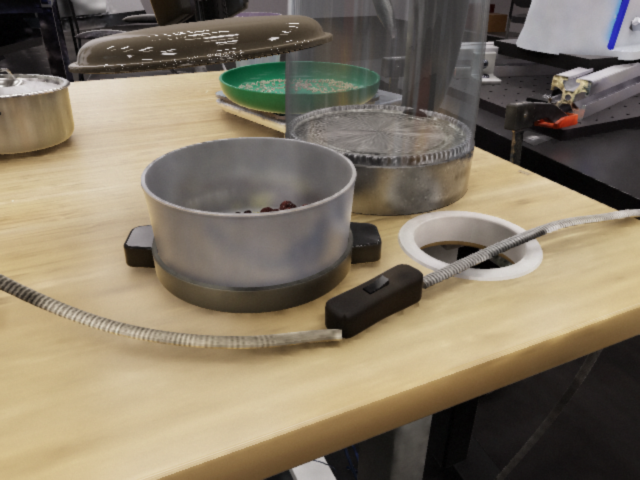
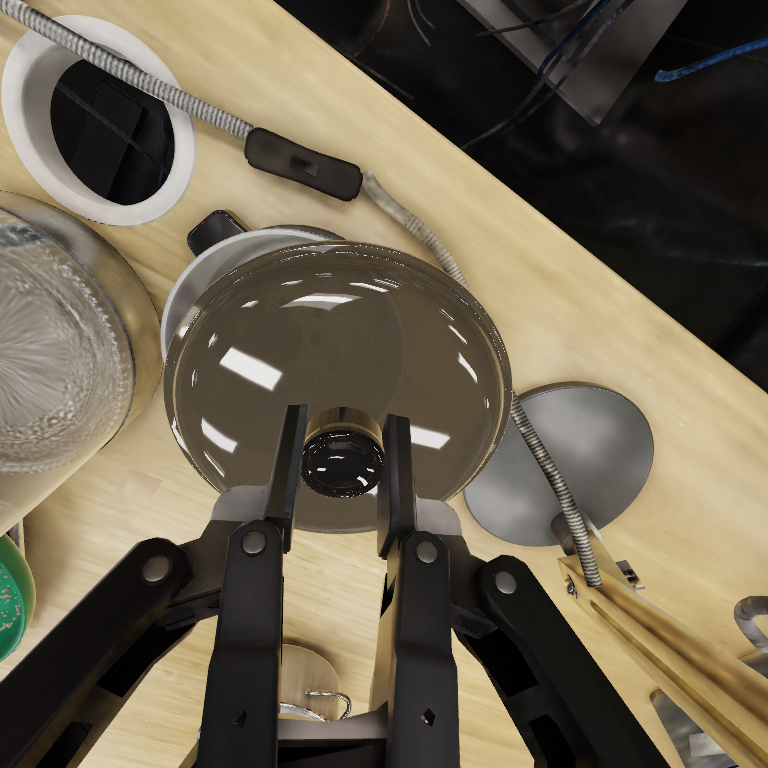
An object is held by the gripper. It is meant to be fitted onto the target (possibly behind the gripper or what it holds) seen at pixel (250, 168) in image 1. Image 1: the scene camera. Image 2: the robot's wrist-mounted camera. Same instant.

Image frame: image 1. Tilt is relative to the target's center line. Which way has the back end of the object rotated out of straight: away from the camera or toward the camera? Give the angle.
Away from the camera, 5°
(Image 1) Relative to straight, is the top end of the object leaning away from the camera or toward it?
It leans 5 degrees away from the camera.
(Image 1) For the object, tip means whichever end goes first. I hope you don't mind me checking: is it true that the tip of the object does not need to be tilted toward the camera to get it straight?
Yes
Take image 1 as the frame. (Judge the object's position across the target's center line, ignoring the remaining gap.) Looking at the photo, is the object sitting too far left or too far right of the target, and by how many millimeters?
Too far left, 18.4 mm
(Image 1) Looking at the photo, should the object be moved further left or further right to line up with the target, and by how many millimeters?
Further right, 18.4 mm
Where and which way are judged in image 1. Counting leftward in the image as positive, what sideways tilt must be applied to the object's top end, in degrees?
-5°
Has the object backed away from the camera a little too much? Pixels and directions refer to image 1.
No
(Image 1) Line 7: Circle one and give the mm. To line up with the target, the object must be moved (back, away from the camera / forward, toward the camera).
Back, away from the camera, 24.6 mm
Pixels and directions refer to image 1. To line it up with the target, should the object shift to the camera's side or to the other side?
the other side
